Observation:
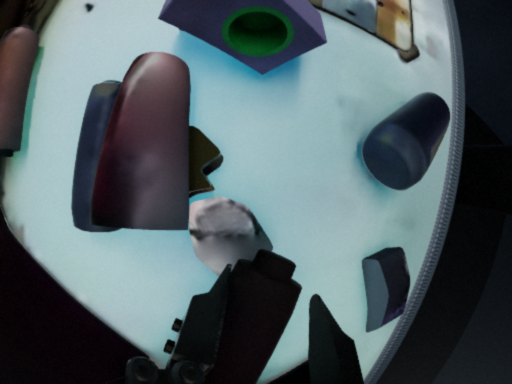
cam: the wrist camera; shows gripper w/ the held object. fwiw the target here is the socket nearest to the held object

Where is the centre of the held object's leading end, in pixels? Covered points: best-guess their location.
(278, 256)
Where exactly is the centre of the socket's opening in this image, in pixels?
(257, 33)
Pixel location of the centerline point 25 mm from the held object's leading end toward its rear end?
(256, 303)
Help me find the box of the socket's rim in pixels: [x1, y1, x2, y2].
[228, 11, 287, 52]
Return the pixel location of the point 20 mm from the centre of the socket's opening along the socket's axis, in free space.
(257, 56)
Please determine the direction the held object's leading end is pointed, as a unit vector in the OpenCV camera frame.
[0.40, -0.91, 0.10]
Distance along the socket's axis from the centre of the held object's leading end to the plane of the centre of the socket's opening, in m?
0.1273 m
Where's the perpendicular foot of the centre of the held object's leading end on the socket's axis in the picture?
(253, 256)
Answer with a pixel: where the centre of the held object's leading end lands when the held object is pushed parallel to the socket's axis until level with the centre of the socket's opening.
(275, 37)
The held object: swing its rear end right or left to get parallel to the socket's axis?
Right
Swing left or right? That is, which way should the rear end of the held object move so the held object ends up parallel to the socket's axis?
Right
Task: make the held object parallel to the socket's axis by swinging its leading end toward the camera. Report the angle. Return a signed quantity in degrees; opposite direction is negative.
-3
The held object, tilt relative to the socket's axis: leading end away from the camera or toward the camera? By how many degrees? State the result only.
Toward, 3 degrees
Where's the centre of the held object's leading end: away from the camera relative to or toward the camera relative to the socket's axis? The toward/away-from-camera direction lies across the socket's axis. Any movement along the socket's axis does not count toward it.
Away
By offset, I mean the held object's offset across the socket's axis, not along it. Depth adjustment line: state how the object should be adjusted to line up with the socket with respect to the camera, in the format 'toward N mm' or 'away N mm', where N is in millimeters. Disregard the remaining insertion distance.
toward 3.5 mm
